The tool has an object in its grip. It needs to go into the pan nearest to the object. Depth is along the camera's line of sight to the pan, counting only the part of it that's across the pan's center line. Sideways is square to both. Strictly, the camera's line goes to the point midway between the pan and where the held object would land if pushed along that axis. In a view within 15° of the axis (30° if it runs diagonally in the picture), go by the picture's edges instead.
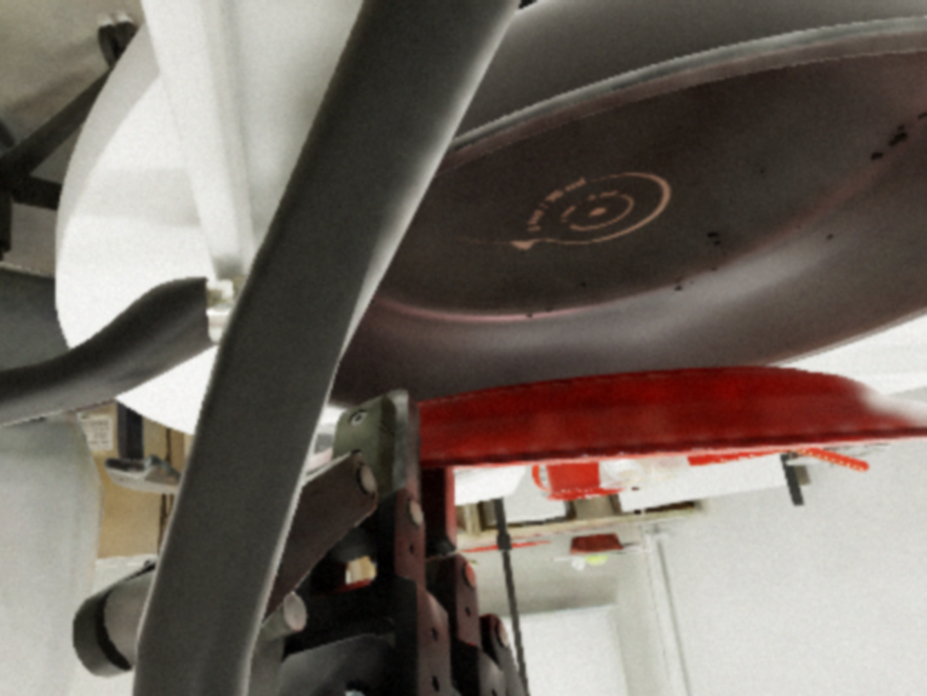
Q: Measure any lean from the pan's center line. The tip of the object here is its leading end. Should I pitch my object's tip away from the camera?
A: Yes.

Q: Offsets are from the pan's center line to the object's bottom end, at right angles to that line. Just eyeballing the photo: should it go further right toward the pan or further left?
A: It should go further right.

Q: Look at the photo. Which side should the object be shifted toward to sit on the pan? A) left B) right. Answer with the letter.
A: B

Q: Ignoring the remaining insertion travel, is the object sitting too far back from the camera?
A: No.

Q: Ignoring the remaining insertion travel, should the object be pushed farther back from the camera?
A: Yes.

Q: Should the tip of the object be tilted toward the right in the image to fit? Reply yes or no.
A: no

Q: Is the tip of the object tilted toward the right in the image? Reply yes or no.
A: yes
